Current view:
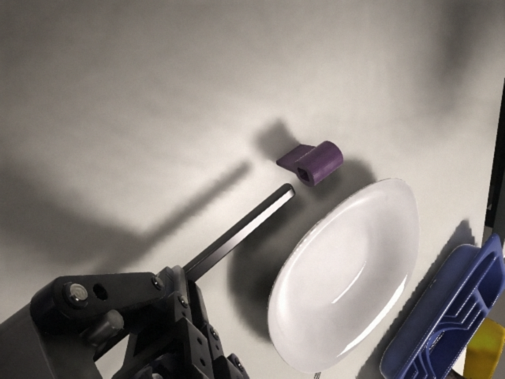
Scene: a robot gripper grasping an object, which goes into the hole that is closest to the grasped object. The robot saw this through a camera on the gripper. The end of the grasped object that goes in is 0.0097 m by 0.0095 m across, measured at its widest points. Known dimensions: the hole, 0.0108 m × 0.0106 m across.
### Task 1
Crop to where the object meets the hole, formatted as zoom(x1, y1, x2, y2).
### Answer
zoom(230, 130, 330, 230)
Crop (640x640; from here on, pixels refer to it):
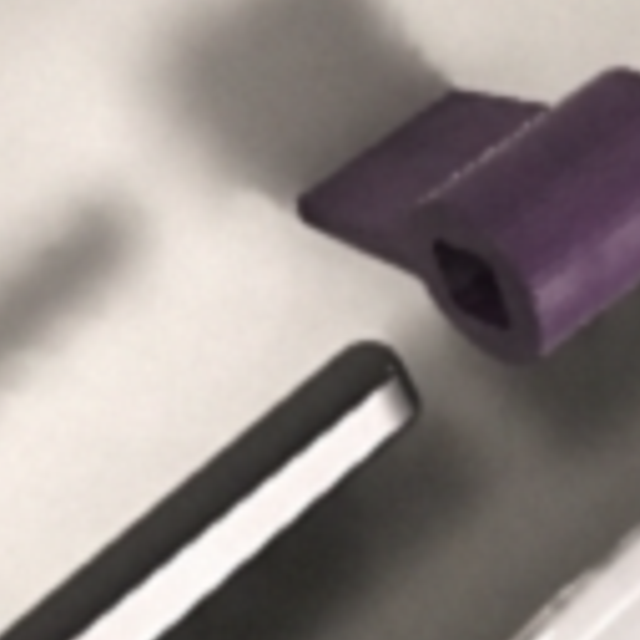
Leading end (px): [399, 367]
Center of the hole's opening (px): [471, 285]
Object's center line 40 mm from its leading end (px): [132, 591]
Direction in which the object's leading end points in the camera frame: [0.76, -0.61, 0.21]
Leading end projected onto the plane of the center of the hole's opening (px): [471, 312]
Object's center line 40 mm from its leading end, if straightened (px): [123, 574]
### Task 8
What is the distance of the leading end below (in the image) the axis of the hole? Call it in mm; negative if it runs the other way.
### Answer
2.6
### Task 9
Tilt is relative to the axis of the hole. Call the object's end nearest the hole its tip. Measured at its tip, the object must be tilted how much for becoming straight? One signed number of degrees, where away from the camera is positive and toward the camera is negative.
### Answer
+2.5°
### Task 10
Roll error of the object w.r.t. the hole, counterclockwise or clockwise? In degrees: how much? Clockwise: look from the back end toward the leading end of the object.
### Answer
Unclear from this view: somewhere between 20.0° clockwise and 8.0° counterclockwise. A closer look or another angle would help.
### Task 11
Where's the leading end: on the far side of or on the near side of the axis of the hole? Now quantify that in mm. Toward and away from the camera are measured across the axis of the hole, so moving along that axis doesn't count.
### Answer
Far side, 4.2 mm
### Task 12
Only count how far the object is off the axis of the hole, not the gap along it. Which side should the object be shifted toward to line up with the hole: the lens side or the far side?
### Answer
the lens side
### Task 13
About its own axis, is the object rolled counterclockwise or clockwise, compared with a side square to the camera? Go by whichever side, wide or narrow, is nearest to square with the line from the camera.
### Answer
Clockwise
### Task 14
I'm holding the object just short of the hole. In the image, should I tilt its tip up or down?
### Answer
Down
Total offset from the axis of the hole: 5.0 mm
